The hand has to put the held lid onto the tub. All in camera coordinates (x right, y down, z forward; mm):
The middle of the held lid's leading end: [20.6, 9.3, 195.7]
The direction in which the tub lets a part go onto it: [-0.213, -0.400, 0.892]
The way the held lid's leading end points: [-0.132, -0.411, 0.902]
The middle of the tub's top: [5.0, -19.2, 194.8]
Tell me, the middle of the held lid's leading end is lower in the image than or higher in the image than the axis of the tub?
lower
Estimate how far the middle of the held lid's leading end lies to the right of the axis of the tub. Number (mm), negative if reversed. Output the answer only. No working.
13
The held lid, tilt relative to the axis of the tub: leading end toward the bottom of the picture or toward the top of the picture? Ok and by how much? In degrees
0°
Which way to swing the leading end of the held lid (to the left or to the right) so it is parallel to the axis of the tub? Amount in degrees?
left, 5°
